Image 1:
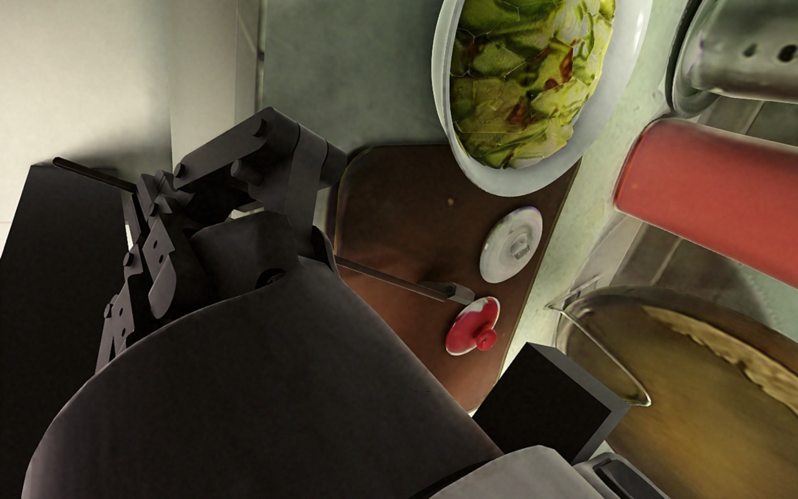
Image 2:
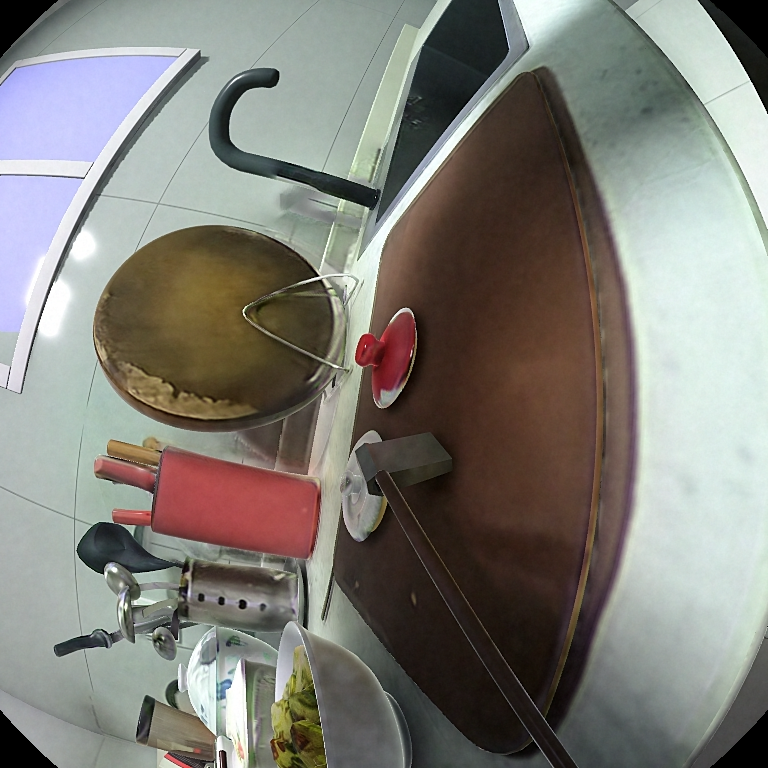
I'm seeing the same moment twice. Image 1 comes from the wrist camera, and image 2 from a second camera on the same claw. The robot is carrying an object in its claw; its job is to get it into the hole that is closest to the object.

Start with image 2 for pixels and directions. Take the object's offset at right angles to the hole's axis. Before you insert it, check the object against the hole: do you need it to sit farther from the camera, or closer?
Farther

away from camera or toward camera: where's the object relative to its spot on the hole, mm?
toward camera, 7.4 mm

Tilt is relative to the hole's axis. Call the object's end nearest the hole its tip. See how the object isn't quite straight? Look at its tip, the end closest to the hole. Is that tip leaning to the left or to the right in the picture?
Left

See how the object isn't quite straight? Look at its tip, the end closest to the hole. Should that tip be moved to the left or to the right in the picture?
Right

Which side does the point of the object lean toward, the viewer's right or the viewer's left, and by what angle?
The viewer's left, 2.8°
